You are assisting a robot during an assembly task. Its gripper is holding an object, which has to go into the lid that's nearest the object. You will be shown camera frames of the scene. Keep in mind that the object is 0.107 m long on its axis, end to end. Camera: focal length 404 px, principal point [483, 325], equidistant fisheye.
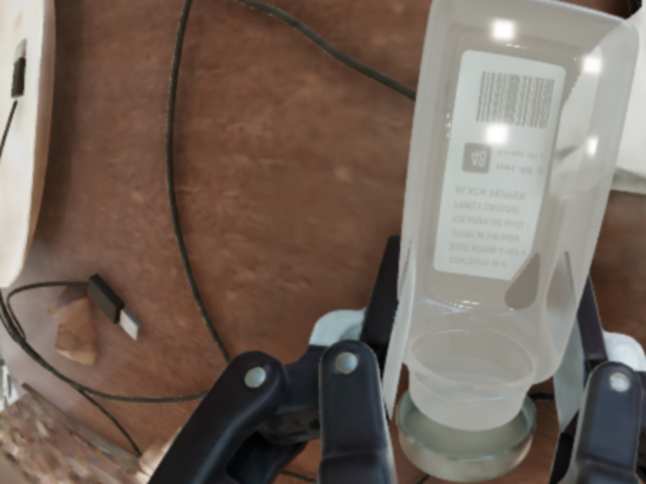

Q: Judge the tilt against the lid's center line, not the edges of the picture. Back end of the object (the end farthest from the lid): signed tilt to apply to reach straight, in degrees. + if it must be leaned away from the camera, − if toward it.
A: 3°
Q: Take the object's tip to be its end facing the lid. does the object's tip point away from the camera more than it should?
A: yes
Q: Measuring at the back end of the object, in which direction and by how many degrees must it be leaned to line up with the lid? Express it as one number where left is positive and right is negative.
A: +5°
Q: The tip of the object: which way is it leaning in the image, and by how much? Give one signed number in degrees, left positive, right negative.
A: 5°
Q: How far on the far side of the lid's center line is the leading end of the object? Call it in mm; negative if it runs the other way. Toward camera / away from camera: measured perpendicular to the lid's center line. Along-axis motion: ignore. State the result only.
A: +3
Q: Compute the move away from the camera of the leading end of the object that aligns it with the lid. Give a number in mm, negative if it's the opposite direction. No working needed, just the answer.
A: -3
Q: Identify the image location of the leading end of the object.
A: [466, 390]
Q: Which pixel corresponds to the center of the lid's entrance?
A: [466, 410]
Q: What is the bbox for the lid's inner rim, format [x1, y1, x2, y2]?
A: [400, 374, 532, 455]
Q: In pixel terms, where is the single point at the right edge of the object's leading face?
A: [523, 396]
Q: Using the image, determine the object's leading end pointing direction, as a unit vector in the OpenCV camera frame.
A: [-0.15, 0.86, 0.49]
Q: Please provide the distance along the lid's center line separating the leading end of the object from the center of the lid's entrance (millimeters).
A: 6
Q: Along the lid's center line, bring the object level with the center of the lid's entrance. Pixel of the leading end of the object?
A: [466, 405]
